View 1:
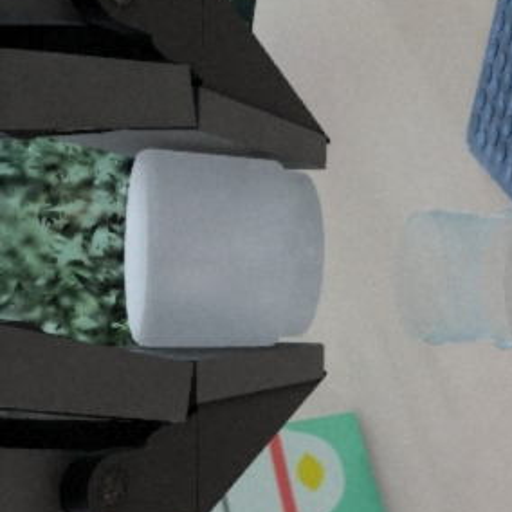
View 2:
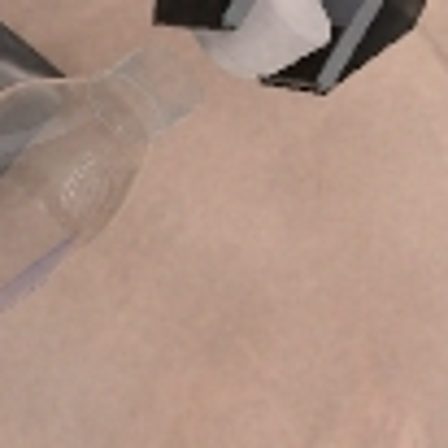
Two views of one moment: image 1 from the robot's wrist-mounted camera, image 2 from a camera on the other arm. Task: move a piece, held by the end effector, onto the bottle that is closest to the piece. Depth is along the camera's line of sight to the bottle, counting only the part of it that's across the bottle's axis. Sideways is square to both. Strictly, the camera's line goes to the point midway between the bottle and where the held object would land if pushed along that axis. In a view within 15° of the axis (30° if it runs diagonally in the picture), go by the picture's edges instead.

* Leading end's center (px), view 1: [300, 254]
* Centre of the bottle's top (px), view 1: [428, 276]
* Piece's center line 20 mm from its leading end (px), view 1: [168, 248]
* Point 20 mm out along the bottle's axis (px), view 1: [319, 273]
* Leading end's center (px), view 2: [222, 40]
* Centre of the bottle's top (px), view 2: [167, 80]
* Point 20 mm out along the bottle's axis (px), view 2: [222, 45]
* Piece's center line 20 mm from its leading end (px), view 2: [282, 5]
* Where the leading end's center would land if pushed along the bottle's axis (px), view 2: [160, 79]
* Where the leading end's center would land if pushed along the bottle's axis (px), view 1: [425, 259]

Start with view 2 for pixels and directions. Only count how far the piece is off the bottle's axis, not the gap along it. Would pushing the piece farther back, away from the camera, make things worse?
No

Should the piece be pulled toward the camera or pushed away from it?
pushed

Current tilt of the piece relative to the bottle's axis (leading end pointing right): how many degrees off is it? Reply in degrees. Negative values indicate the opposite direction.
0

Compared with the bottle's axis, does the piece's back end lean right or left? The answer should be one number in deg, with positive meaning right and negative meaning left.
0

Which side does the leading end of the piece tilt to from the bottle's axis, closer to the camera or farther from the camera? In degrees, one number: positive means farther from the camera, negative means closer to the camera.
0

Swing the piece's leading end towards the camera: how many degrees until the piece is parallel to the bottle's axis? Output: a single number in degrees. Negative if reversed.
0

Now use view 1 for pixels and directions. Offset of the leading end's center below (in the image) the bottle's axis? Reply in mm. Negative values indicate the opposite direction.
-3.3

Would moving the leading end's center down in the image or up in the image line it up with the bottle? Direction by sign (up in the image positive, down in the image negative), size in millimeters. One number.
-3.3
